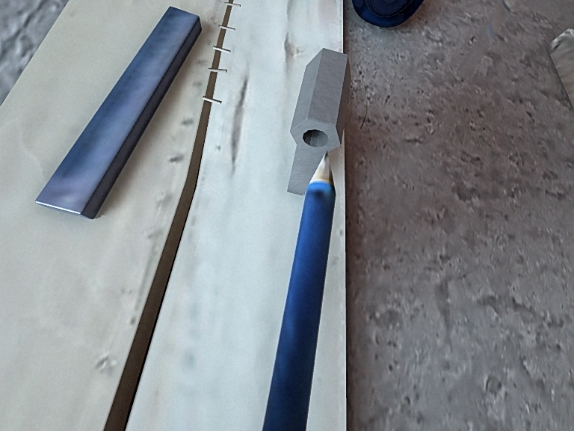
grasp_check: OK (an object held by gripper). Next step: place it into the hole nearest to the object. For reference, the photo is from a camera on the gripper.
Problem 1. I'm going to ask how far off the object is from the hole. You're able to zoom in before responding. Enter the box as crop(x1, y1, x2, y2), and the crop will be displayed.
crop(250, 110, 390, 250)
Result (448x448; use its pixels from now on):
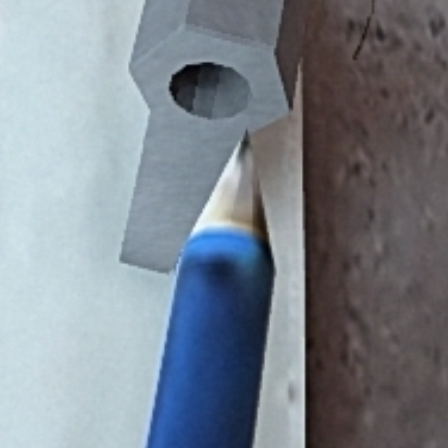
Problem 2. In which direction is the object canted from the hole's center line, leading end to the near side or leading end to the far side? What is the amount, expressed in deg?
Far side, 1°
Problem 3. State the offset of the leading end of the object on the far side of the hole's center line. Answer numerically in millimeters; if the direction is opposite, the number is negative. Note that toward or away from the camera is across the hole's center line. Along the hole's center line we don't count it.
2.6
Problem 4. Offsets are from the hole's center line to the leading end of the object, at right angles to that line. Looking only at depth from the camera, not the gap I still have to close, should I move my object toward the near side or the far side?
Toward the near side.
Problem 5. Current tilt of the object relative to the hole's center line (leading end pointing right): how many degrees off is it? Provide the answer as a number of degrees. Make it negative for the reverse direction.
-1
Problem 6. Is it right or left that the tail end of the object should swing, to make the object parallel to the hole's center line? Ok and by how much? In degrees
Left, 1°
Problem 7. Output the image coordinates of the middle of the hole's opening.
[210, 92]
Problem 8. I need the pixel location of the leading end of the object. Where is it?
[247, 128]
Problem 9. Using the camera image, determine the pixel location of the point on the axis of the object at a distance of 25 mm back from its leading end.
[210, 369]
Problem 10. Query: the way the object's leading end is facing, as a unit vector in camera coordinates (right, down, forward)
[0.19, -0.92, 0.34]
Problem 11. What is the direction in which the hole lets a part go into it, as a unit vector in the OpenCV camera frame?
[0.20, -0.93, 0.31]
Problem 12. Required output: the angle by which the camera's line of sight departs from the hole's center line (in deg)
51°
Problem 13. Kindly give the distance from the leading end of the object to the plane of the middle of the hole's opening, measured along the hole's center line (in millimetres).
1.4 mm
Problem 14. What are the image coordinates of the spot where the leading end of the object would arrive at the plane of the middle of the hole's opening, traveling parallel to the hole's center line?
[249, 116]
